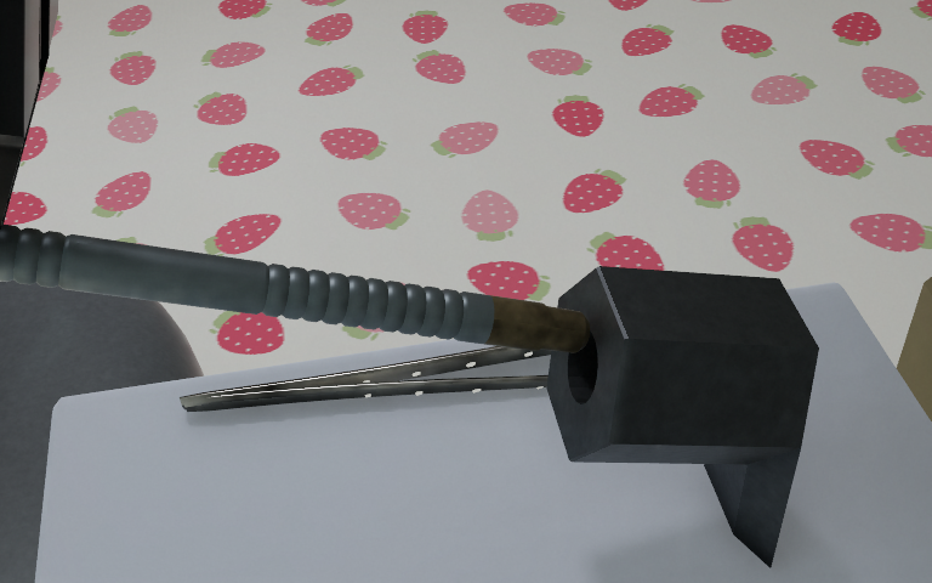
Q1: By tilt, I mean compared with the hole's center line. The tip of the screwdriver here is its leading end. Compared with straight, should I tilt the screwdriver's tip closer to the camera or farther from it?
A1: Closer to the camera.

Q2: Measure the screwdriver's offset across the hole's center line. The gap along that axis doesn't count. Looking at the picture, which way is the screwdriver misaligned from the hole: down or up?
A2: Up

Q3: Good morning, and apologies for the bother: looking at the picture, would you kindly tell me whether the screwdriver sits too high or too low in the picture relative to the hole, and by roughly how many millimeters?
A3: Too high, by 5.6 mm

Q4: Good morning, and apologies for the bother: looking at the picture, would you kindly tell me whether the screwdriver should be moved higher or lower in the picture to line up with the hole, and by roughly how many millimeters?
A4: Lower, by 5.6 mm

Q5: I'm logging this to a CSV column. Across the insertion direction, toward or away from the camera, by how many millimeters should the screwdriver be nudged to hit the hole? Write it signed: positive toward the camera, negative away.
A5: -3.3

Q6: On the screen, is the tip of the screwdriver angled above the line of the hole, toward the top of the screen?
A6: No

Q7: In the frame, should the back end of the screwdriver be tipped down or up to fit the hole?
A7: down
